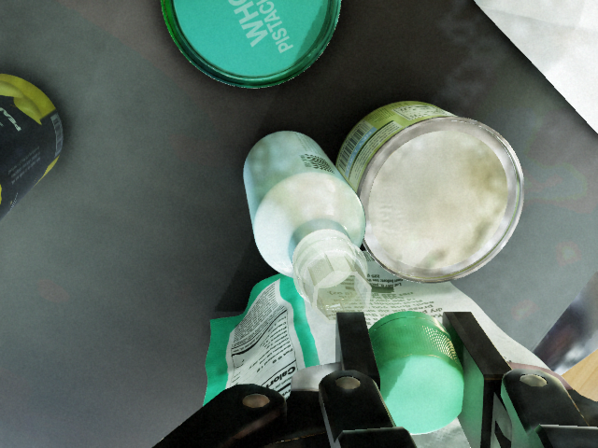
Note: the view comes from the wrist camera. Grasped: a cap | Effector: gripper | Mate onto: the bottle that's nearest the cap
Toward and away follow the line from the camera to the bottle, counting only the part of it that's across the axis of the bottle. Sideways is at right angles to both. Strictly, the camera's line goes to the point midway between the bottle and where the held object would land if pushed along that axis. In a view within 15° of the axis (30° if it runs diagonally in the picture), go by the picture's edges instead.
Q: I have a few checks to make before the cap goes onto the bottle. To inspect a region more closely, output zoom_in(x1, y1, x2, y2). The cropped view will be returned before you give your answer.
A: zoom_in(250, 208, 490, 448)
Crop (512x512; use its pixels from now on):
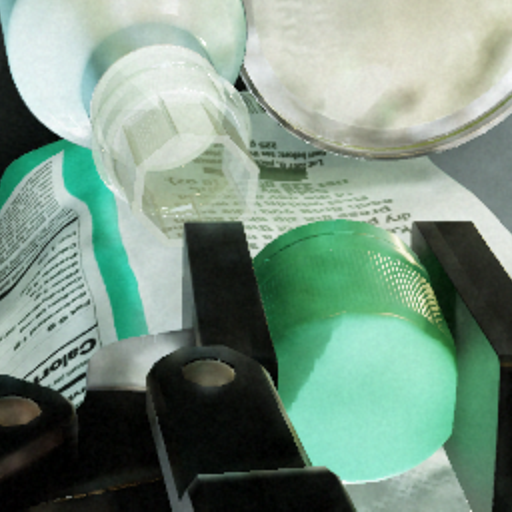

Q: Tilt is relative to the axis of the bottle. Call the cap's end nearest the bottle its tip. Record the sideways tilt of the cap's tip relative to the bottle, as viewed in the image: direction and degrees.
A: Right, 8°

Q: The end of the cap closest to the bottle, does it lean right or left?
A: It leans right.

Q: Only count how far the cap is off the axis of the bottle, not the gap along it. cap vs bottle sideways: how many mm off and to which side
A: 10 mm, right
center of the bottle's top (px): [195, 191]
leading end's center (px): [332, 303]
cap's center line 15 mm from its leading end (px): [352, 375]
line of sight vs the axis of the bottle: 29°
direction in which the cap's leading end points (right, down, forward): [0.01, -0.37, 0.93]
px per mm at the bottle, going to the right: 6.6
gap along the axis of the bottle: 36 mm
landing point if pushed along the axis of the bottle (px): [262, 179]
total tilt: 9°
